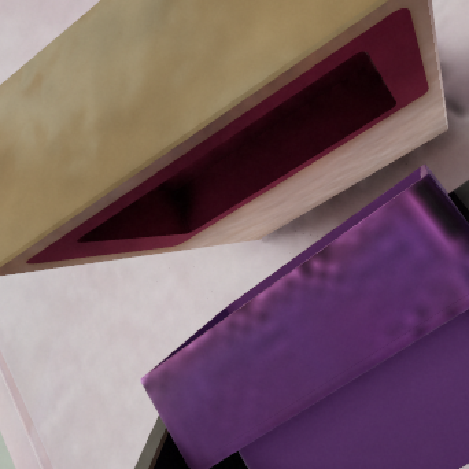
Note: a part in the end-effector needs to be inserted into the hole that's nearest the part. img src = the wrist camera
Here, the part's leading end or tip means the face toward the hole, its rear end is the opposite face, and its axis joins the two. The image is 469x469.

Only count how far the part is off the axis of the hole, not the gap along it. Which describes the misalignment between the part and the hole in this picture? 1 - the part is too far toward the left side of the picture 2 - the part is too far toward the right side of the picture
2
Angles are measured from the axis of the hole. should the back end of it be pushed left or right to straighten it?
left
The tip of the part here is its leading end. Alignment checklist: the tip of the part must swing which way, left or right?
right
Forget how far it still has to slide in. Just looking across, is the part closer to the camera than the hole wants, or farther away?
farther away
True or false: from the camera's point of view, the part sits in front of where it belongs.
False
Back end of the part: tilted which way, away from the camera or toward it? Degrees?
Away from the camera, 8°
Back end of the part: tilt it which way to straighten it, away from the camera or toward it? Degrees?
Toward the camera, 8°
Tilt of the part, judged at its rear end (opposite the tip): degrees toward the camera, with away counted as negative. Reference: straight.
-8°
